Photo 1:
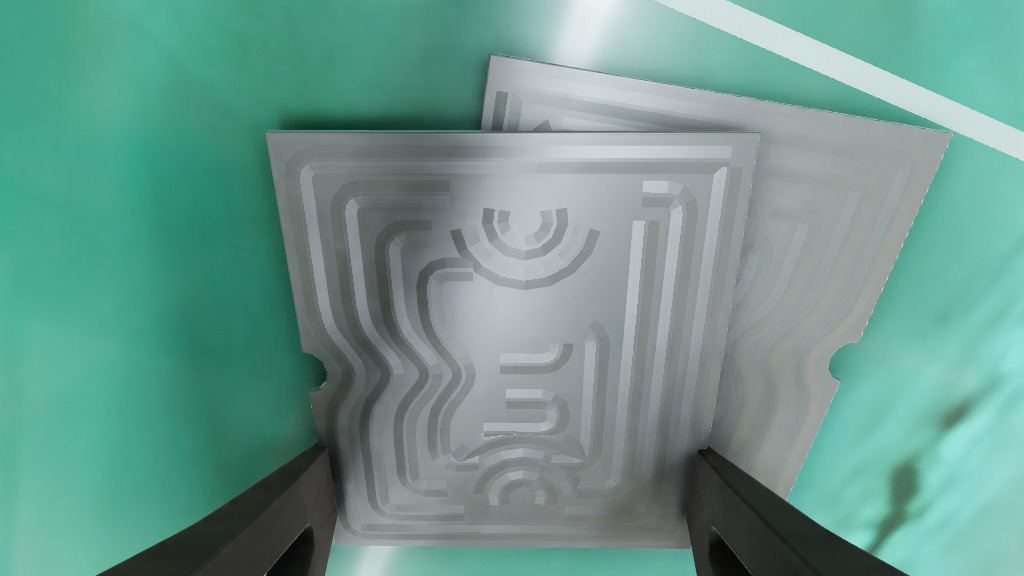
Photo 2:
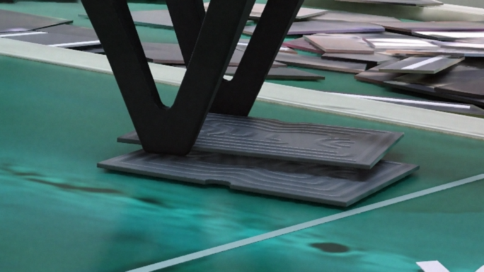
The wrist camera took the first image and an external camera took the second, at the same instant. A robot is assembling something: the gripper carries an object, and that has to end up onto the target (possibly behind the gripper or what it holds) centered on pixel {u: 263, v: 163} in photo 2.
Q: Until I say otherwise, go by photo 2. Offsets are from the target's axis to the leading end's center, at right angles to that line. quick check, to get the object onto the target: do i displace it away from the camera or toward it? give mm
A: toward the camera, 25.3 mm

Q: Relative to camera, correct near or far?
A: Near

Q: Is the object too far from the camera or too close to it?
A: Too far from the camera, by 25.3 mm.
